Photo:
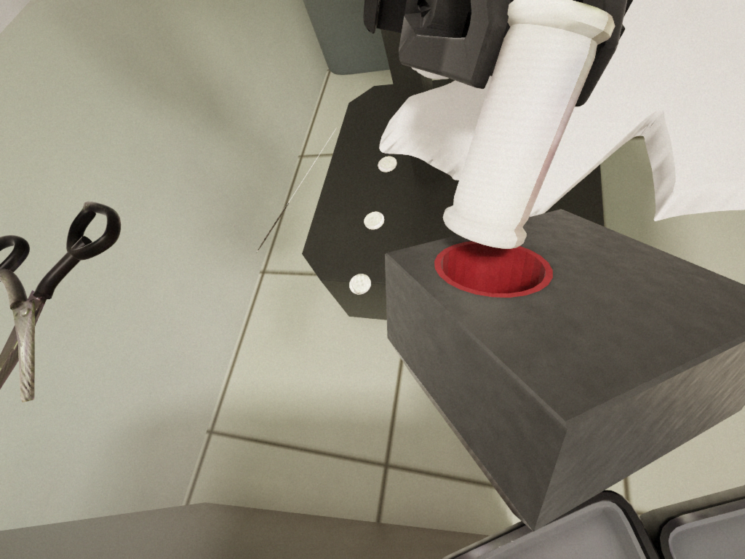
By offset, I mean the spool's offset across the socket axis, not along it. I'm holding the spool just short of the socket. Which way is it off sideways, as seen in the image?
Left.

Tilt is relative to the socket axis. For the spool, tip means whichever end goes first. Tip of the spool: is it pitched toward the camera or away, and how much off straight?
Toward, 8°

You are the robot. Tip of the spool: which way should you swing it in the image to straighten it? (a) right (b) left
a

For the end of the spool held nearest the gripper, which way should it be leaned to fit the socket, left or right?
left
